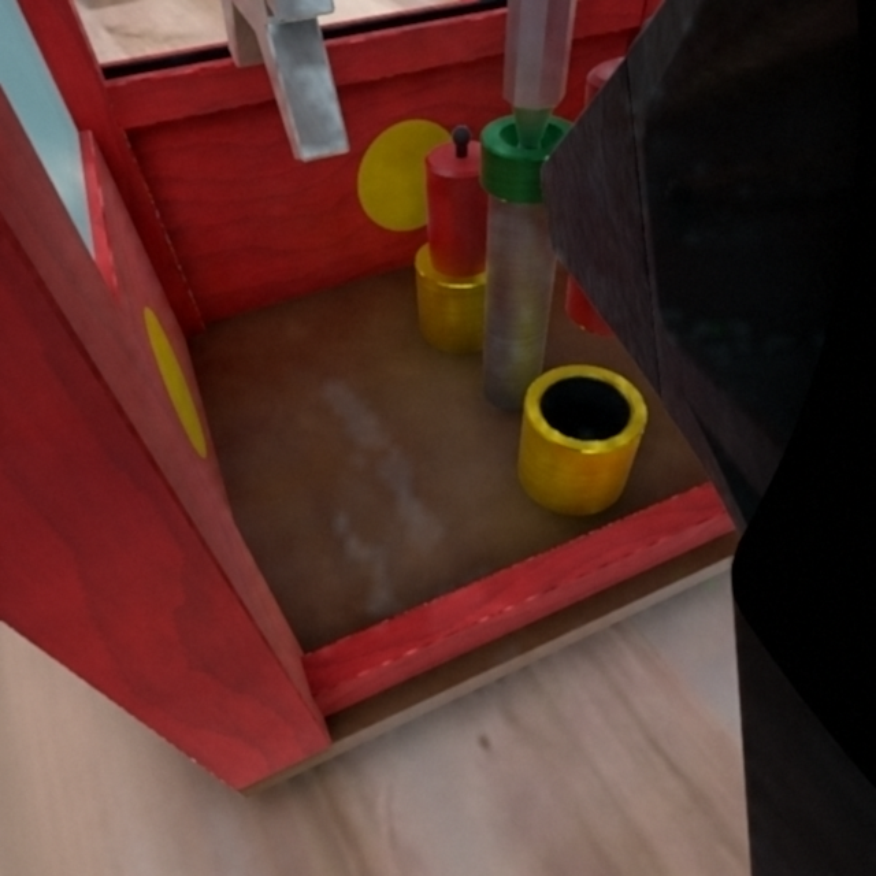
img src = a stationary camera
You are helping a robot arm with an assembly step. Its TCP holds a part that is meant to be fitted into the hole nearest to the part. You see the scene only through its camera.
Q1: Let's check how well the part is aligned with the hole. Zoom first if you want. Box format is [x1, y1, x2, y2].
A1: [470, 220, 730, 480]
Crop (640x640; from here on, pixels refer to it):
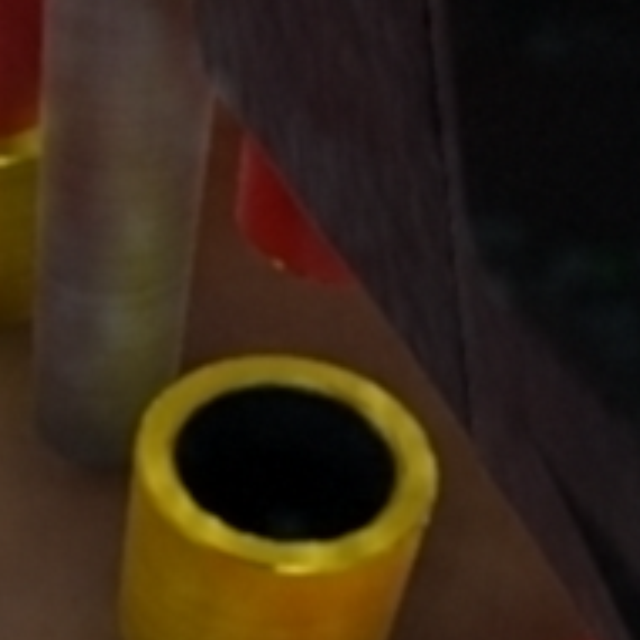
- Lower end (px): (353, 226)
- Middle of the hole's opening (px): (285, 455)
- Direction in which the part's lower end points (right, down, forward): [0.06, 0.72, 0.70]
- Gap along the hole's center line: 16.8 mm
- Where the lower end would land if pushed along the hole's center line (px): (308, 421)
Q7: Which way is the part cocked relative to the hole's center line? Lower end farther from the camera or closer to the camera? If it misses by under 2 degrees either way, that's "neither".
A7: Closer
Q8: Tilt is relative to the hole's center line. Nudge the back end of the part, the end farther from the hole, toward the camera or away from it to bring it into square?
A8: Toward the camera
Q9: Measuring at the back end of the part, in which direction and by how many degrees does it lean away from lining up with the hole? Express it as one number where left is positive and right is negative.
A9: +3°
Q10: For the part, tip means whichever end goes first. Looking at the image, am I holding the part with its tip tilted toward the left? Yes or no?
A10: No
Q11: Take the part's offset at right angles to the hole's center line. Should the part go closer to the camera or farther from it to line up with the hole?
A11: Closer
